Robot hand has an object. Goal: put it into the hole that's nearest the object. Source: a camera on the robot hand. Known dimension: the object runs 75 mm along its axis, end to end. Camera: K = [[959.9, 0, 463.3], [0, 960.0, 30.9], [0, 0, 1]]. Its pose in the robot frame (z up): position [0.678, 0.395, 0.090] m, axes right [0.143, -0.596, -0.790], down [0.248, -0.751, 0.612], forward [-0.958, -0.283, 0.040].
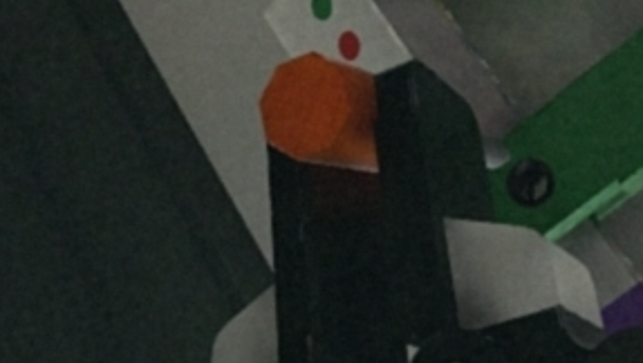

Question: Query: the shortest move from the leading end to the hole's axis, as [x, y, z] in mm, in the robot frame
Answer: [2.6, -3.5, 0.3]
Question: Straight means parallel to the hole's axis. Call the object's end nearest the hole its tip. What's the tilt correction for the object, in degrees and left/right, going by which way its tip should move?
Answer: 8.5° left
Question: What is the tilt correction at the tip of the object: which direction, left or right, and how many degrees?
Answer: Left, 8.5°
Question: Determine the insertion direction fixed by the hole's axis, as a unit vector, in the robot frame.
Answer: [-0.81, -0.59, 0.00]
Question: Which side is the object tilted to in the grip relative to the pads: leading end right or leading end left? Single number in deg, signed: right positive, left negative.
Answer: -0.1
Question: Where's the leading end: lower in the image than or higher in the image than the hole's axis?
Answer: higher
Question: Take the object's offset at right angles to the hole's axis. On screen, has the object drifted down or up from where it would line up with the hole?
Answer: Up
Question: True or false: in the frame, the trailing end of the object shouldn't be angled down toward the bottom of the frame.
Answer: True
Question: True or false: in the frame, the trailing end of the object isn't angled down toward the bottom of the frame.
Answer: False
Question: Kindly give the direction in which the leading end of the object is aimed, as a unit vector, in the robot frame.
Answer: [-0.76, -0.63, -0.14]
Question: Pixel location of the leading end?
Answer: (503, 155)
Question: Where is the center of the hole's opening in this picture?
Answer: (530, 182)
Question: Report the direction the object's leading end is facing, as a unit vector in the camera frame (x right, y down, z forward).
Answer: [0.38, 0.20, 0.90]
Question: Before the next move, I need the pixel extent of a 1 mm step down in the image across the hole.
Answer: 4.7
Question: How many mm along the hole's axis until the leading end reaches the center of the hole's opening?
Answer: Can't tell exactly when looking along the axis: about 0 to 20 mm. A look from the side would help.
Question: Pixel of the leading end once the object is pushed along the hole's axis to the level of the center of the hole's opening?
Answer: (519, 165)
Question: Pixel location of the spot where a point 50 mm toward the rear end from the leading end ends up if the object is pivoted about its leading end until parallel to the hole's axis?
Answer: (436, 113)
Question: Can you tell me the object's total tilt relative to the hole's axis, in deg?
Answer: 8.7°
